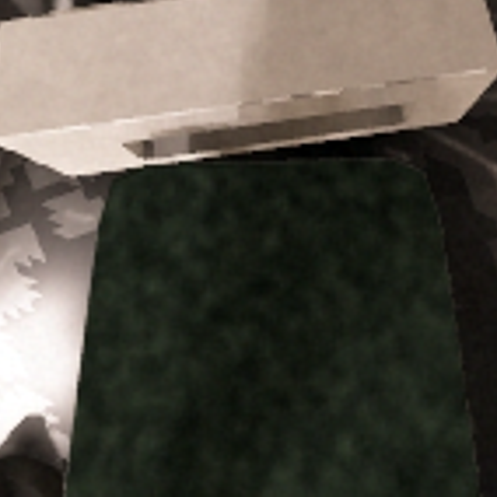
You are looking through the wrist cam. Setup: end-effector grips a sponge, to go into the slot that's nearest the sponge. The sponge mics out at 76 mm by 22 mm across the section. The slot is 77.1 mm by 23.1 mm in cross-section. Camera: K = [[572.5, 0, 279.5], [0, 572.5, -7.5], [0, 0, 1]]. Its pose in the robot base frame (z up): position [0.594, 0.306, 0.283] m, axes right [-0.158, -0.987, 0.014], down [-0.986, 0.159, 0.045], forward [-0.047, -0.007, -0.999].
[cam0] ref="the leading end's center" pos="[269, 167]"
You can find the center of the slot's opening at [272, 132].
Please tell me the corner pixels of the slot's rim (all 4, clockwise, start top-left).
[118, 143], [419, 100], [406, 123], [142, 160]
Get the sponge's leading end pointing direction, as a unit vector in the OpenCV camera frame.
[-0.02, -0.88, 0.48]
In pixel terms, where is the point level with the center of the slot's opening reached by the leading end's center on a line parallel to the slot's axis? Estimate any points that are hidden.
[264, 123]
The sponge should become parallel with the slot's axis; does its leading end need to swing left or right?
Left
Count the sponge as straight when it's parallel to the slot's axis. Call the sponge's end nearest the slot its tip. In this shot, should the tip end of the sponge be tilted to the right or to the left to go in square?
It should be tilted to the left.
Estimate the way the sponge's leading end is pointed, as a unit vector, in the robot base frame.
[0.84, -0.12, -0.52]
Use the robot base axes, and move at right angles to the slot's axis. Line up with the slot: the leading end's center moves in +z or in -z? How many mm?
Unclear from this view: somewhere between 13 mm -z and 6 mm +z. A closer look or another angle would help.
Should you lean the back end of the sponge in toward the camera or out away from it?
away
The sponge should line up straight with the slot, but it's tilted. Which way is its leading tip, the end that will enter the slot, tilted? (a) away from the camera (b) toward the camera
a
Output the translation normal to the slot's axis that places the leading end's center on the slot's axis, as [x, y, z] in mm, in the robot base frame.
[-5.7, -1.1, -9.8]
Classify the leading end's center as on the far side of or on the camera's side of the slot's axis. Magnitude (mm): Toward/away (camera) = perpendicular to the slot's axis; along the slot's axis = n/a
Can't tell exactly from this view: somewhere between 13 mm to the camera's side and 3 mm to the far side. A closer look or another angle would help.
